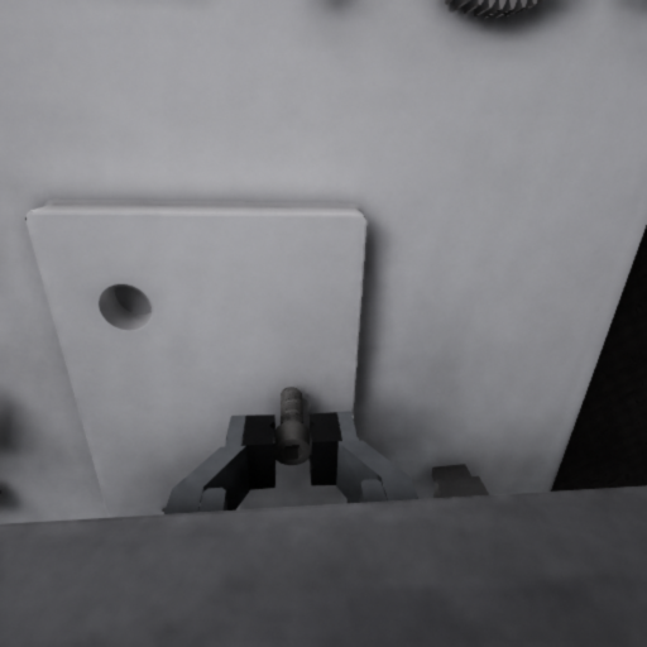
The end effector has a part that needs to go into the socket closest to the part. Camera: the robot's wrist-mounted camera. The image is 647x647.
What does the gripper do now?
Tilt the part's tail end 6 deg to the near side, pivoting on its leading end. Move the part 3 mm right and 8 mm to the far side. Then slide it straight in.
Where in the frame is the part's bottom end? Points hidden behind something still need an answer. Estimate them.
(291, 394)
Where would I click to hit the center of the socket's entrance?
(298, 407)
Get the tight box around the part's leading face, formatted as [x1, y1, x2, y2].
[280, 386, 302, 402]
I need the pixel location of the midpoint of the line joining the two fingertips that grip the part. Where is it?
(291, 426)
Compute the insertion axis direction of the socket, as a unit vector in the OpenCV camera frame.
[-0.09, -0.42, 0.90]
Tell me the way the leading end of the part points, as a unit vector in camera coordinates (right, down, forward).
[-0.08, -0.52, 0.85]
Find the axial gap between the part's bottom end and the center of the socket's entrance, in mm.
2 mm
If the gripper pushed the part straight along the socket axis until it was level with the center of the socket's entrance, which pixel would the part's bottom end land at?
(291, 391)
